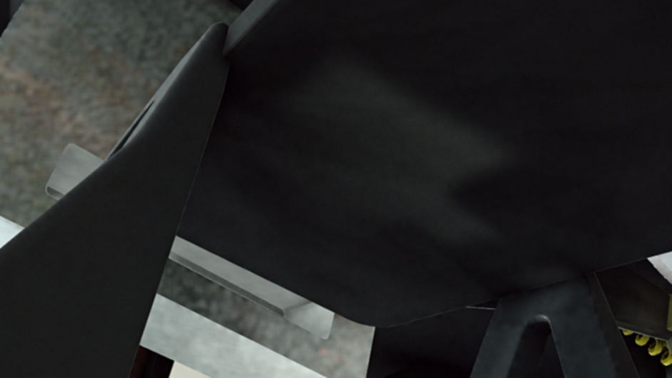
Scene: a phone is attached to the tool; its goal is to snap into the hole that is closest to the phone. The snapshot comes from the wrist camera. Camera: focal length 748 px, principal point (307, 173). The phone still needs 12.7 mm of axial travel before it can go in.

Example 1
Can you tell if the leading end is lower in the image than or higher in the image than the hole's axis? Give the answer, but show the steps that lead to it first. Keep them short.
Leading end at (247, 252), hole at (207, 248)
Gap along the axis ≈ 12.7 mm
Pushed straight in, it lands at (219, 265)
Its miss has a component of 21.2 px toward the bottom of the picture
Scale that way ≈ 4.13 px/mm
Offset = 21.2 / 4.13 = 5.1 mm
So: Lower
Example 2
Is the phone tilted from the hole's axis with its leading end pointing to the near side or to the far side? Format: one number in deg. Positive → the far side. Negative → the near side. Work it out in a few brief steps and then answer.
If it were straight, the phone would be seen about 36° from end-on
It's seen about 31° from end-on
Its rear end leans 36 - 31 = 5° to the near side, so its leading end points to the far side
So: +5
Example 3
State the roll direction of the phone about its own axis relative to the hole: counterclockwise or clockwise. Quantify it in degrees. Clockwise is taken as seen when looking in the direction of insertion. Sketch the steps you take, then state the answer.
Across its leading end, its midline runs from (113, 185) to (364, 310)
Matched to the hole, that would run from (113, 184) to (363, 311)
So it's rolled about 0°
So: 0 degrees
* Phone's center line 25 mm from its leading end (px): (303, 222)
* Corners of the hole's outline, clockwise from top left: (68, 140), (338, 292), (328, 341), (42, 192)
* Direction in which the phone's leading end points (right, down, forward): [-0.52, 0.33, 0.79]
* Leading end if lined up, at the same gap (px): (235, 233)
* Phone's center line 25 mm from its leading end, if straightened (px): (313, 221)
